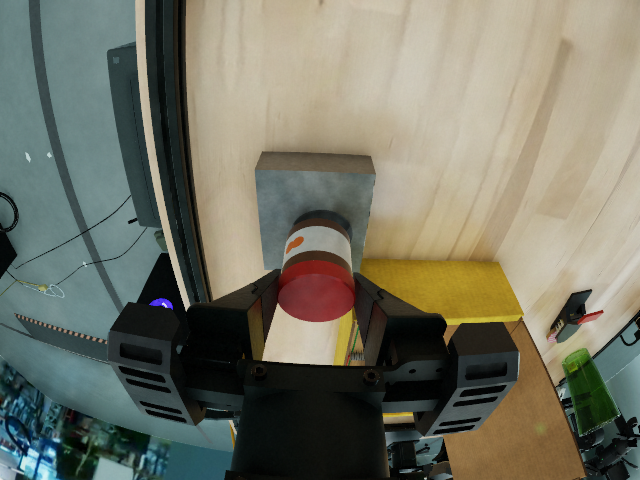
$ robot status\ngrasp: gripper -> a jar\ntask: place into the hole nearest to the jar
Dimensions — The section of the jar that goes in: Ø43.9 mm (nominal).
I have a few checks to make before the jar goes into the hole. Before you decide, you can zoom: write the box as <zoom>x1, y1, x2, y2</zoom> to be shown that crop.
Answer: <zoom>220, 180, 370, 330</zoom>
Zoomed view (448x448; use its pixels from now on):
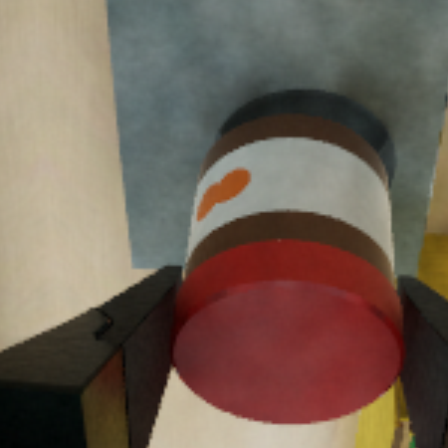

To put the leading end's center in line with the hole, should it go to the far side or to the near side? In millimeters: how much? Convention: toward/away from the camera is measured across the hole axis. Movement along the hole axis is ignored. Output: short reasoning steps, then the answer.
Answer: Leading end at [293, 183], hole at [303, 164]
Gap along the axis ≈ 9.4 mm
Pushed straight in, it lands at [293, 158]
Its miss has a component of 6.5 px to the near side
Scale that way ≈ 3.21 px/mm
Offset = 6.5 / 3.21 = 2.0 mm
Answer: Far side, 2.0 mm

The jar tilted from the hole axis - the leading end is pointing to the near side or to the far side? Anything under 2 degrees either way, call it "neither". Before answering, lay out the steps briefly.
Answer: If it were straight, the jar would be seen about 41° from end-on
It's seen about 42° from end-on
Its tail end leans 42 - 41 = 1° to the far side, so its leading end points to the near side
Answer: neither

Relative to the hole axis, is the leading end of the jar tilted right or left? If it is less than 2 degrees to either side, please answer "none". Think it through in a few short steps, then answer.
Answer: Leading end at [293, 183]
50 mm back along its center line: [286, 354]
If it were straight, that would be at [288, 351]
The difference has a component of 1.2 px left
At about 5.12 px/mm, that's 1.2 / 5.12 = 0.2 mm
Its tail end leans asin(0.2 / 50) = 0° that way
Answer: none
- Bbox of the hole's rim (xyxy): [210, 88, 396, 232]
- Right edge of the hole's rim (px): [395, 167]
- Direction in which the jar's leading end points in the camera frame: [0.02, -0.67, 0.75]
